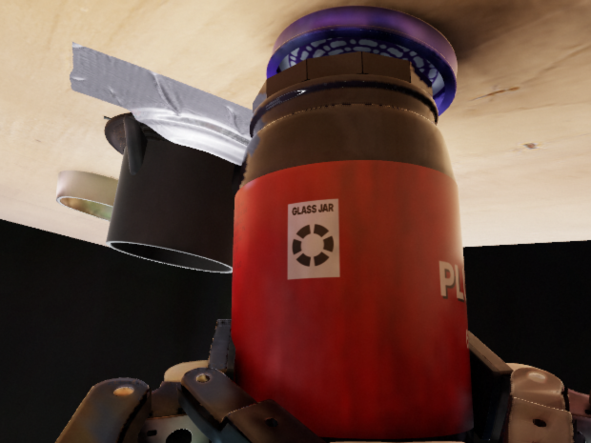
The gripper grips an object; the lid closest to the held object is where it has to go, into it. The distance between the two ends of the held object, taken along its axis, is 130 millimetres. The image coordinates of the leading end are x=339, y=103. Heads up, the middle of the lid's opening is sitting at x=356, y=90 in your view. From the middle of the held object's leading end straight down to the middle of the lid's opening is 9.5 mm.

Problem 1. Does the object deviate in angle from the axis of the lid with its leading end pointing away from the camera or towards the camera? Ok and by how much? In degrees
1.0° away
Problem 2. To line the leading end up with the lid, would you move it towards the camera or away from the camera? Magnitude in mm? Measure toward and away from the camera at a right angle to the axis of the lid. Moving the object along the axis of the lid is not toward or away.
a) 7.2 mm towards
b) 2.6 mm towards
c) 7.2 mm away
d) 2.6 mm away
c
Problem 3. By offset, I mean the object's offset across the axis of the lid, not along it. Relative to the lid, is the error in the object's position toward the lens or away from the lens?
Toward the lens
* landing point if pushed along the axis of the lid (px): x=344, y=77
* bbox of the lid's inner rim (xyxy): [276, 37, 444, 128]
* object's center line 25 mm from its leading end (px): x=341, y=172
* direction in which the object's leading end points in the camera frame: [0.01, -0.99, 0.16]
